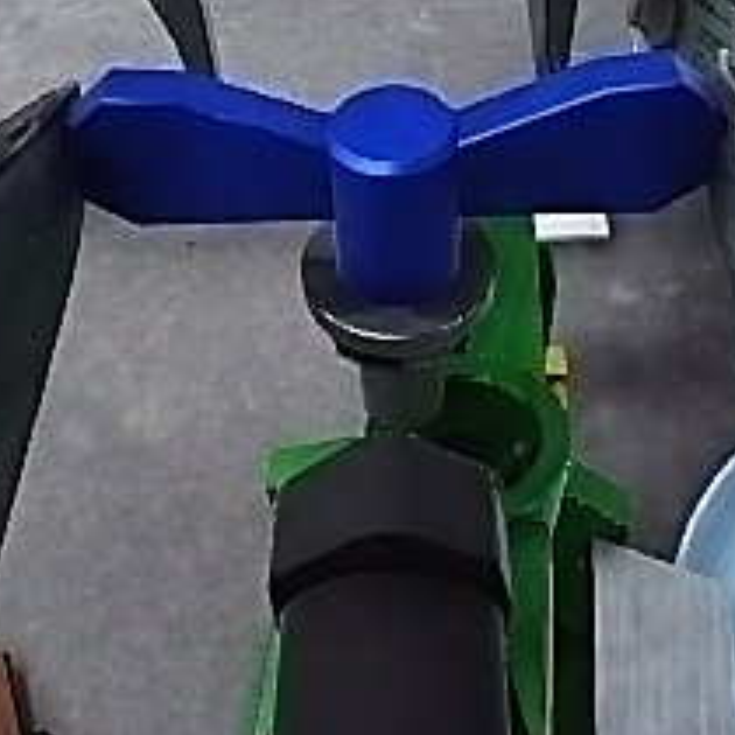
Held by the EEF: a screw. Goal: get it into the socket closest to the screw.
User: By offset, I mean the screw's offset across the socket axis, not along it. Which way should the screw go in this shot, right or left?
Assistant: It should go right.
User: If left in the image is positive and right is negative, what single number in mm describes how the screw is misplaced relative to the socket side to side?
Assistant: +9.5 mm
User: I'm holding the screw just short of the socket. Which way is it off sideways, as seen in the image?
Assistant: Left.
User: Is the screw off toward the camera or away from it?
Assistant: away
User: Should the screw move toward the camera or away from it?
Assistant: toward
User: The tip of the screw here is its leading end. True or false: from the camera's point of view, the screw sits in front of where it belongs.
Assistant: False
